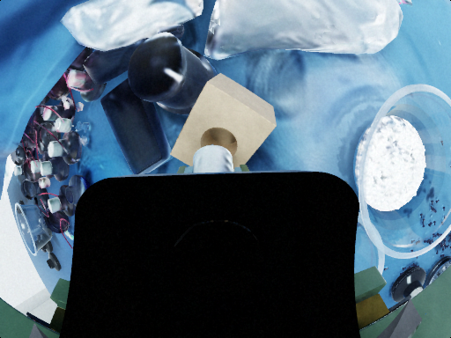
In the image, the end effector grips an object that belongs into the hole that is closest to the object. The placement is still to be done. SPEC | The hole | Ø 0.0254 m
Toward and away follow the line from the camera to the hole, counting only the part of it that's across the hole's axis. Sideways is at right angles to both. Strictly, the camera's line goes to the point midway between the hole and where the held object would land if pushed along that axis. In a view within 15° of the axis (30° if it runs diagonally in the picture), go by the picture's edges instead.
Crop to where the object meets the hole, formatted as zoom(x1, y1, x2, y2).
zoom(160, 100, 260, 200)
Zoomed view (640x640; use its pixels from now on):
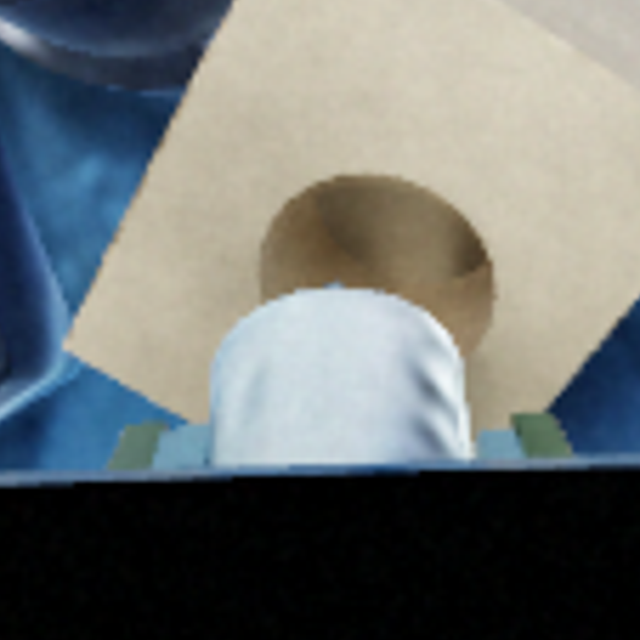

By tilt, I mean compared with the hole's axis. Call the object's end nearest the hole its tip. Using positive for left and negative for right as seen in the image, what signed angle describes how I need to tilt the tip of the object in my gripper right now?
-17°

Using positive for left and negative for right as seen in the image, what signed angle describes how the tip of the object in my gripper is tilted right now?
17°

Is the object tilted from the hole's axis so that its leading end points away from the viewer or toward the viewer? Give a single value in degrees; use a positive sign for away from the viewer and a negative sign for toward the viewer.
-6

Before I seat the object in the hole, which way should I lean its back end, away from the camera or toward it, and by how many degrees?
Toward the camera, by 6 degrees.

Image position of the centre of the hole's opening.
(374, 285)

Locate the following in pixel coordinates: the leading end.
(333, 287)

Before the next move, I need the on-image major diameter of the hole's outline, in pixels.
244 px

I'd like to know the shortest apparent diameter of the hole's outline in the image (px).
209 px

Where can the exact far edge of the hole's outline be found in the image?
(333, 375)

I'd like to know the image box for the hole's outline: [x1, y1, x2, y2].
[257, 173, 496, 387]

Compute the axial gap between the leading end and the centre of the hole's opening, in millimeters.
1.5 mm

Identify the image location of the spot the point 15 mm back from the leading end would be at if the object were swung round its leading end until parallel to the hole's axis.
(297, 364)

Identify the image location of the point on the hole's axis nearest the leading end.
(371, 292)

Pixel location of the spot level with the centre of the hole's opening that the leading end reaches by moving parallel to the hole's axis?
(337, 280)

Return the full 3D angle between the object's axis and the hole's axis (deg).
18°
